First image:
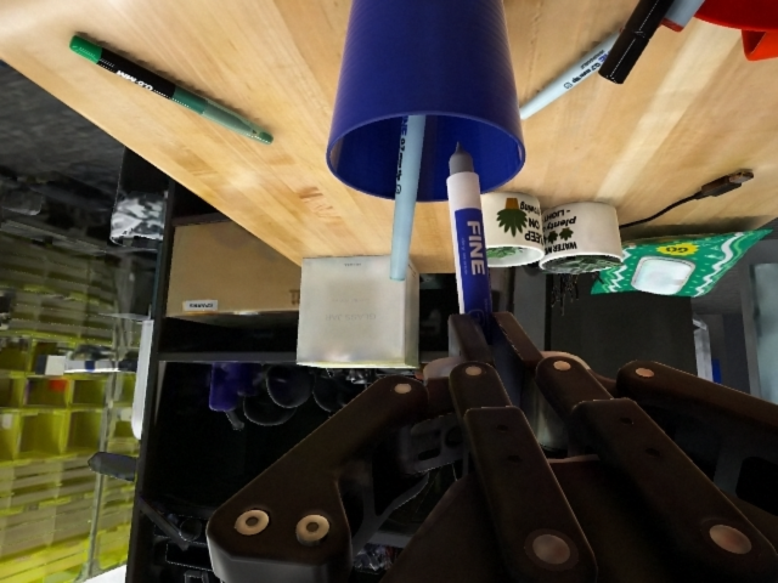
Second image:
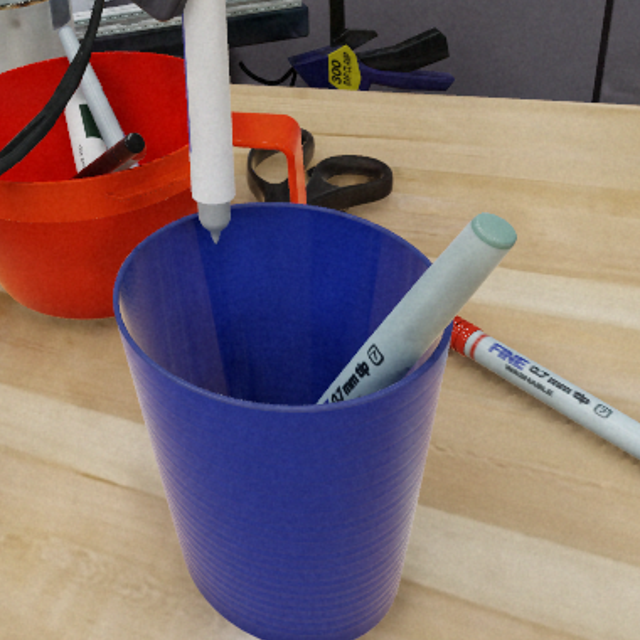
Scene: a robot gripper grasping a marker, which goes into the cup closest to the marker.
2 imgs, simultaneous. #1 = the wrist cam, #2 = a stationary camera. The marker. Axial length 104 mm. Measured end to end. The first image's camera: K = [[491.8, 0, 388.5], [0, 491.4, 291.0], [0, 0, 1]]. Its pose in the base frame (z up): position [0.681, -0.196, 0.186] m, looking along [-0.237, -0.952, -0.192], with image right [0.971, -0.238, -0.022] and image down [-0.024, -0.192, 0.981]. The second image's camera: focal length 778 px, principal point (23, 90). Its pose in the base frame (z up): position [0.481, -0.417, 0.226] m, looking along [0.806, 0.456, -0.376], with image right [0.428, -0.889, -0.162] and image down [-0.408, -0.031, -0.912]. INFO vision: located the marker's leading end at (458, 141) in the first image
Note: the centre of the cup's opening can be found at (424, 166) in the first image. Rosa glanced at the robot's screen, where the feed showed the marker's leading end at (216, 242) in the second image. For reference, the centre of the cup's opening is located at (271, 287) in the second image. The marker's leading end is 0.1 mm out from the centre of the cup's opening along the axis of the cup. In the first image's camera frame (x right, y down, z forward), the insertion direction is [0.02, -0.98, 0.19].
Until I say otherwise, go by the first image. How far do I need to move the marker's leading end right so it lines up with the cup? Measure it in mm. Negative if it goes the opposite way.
-13.5

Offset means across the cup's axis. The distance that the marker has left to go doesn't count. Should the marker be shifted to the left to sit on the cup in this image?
Yes

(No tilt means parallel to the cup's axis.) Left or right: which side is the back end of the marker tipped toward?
Right

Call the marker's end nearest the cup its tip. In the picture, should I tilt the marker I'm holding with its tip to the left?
No

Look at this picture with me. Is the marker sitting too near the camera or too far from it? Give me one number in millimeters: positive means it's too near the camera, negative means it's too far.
+20.0 mm

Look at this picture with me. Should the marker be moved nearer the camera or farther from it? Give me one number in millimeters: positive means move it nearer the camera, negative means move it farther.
-20.0 mm

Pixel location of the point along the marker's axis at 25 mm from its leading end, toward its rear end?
(464, 204)

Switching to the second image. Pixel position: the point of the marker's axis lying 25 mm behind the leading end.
(211, 161)

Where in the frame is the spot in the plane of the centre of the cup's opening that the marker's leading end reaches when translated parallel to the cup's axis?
(216, 242)

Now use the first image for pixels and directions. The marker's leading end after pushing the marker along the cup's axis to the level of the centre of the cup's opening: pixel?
(458, 141)

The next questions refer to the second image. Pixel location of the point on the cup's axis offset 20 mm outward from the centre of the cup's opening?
(268, 220)

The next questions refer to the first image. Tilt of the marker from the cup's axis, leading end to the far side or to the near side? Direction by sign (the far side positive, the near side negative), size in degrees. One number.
1
